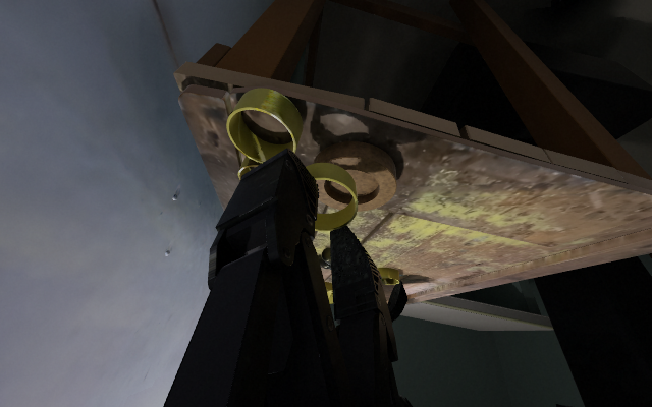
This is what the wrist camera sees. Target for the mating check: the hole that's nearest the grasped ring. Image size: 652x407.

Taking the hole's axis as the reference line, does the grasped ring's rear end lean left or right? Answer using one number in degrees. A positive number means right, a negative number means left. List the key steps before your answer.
Leading end at (324, 191)
20 mm back along its center line: (322, 207)
If it were straight, that would be at (320, 212)
The difference has a component of 1.8 px right
At about 1.35 px/mm, that's 1.8 / 1.35 = 1.3 mm
Its rear end leans asin(1.3 / 20) = 4° that way, so its leading end points left
Answer: 4
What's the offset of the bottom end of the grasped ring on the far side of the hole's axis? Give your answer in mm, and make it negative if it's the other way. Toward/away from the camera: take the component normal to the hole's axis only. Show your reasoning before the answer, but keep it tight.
Leading end at (324, 191), hole at (351, 189)
Gap along the axis ≈ 22.5 mm
Pushed straight in, it lands at (328, 170)
Its miss has a component of 15.8 px to the near side
Scale that way ≈ 0.72 px/mm
Offset = 15.8 / 0.72 = 21.9 mm
Answer: -21.9
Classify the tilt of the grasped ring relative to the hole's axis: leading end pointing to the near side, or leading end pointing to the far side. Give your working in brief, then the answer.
Leading end at (324, 191)
20 mm back along its center line: (322, 207)
If it were straight, that would be at (320, 212)
The difference has a component of 4.1 px to the near side
At about 0.7 px/mm, that's 4.1 / 0.7 = 5.9 mm
Its rear end leans asin(5.9 / 20) = 17° that way, so its leading end points to the far side
Answer: far side
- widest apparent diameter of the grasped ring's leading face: 64 px
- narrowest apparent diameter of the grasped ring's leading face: 52 px
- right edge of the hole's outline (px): (379, 192)
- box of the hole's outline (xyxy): [324, 169, 379, 204]
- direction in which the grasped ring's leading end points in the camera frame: [0.05, -0.64, 0.77]
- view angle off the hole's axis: 52°
